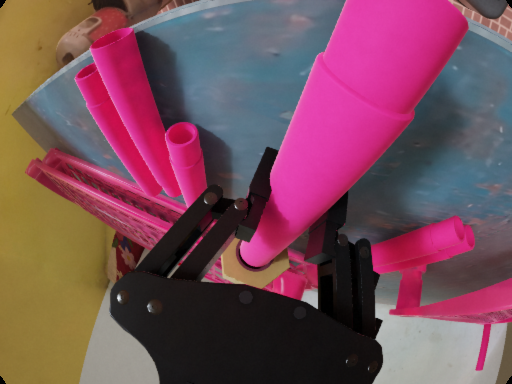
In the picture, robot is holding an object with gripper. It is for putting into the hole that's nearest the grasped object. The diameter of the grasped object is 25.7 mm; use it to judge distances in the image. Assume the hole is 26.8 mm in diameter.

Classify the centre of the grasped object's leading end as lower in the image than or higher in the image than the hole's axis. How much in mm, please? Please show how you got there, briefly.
Leading end at [256, 250], hole at [255, 252]
Gap along the axis ≈ 4.5 mm
Pushed straight in, it lands at [255, 251]
Its miss has a component of 0.7 px toward the top of the picture
Scale that way ≈ 1.24 px/mm
Offset = 0.7 / 1.24 = 0.6 mm
Final answer: 0.6 mm higher

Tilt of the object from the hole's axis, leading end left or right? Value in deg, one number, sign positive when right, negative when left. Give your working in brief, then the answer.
Leading end at [256, 250]
50 mm back along its center line: [272, 228]
If it were straight, that would be at [271, 234]
The difference has a component of 1.3 px right
At about 1.77 px/mm, that's 1.3 / 1.77 = 0.7 mm
Its tail end leans asin(0.7 / 50) = 1° that way, so its leading end points left
Final answer: -1

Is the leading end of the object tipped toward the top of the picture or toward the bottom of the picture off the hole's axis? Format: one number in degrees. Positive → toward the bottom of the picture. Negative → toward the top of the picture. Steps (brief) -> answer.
Leading end at [256, 250]
50 mm back along its center line: [272, 228]
If it were straight, that would be at [271, 234]
The difference has a component of 5.9 px toward the top of the picture
At about 1.74 px/mm, that's 5.9 / 1.74 = 3.4 mm
Its tail end leans asin(3.4 / 50) = 4° that way, so its leading end points toward the bottom of the picture
Final answer: +4

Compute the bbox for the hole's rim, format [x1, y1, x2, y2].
[238, 235, 272, 268]

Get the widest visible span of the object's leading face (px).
34

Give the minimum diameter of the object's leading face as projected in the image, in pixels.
32

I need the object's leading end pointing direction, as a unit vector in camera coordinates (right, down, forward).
[-0.17, 0.49, 0.86]

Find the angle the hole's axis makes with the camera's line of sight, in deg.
13
